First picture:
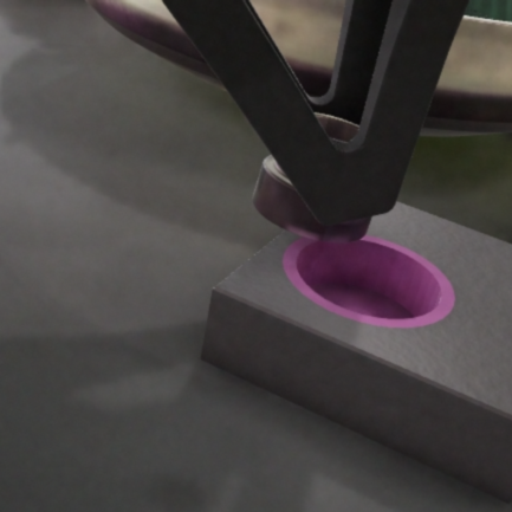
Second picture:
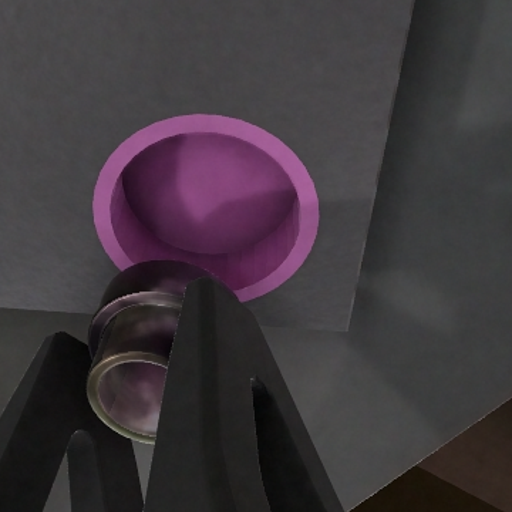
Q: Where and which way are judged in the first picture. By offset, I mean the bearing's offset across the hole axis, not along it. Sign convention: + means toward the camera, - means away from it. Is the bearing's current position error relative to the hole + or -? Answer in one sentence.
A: The error is -.
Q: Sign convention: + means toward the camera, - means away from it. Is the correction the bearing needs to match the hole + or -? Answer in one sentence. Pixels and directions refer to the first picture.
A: The correction is +.
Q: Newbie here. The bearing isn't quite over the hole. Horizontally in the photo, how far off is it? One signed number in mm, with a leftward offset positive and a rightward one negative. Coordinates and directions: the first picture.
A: +14.8 mm
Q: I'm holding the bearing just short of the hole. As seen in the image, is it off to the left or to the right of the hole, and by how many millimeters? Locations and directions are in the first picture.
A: To the left, 14.8 mm
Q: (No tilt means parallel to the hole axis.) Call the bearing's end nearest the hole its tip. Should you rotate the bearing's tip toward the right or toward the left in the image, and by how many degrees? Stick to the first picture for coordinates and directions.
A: Toward the right, 4°
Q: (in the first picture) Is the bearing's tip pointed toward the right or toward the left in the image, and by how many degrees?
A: Toward the left, 4°
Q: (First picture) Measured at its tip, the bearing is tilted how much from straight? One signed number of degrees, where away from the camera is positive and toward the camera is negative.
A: -5°
